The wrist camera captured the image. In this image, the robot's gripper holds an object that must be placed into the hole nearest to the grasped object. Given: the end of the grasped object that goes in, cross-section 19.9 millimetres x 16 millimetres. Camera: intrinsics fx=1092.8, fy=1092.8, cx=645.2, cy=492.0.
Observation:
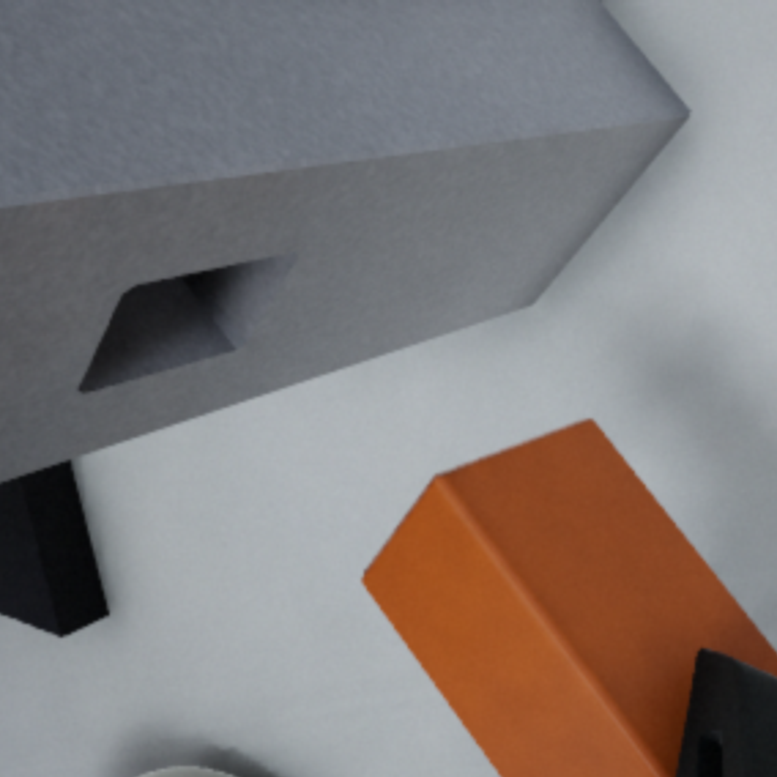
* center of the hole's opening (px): (191, 321)
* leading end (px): (476, 492)
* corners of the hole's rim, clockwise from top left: (125, 287), (302, 250), (244, 348), (74, 396)
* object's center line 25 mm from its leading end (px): (652, 727)
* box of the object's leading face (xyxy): [351, 409, 594, 580]
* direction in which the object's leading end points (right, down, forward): [-0.61, -0.77, 0.17]
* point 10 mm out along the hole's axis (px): (250, 397)
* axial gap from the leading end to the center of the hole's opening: 34 mm
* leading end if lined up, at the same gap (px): (395, 587)
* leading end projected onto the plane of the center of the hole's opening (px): (241, 190)
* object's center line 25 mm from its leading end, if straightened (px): (655, 723)
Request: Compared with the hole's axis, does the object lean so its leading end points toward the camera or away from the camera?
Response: away
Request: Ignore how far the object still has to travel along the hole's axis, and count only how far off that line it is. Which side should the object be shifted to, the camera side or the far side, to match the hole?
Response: The far side, 16 mm.
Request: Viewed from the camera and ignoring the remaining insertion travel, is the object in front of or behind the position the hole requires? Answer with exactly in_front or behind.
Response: in_front
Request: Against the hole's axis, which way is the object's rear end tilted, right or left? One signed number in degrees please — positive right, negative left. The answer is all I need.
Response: -1
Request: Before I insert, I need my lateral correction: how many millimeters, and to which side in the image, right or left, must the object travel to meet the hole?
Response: 11 mm, left
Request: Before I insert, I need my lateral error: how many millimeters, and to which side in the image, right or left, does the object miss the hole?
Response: 11 mm, right
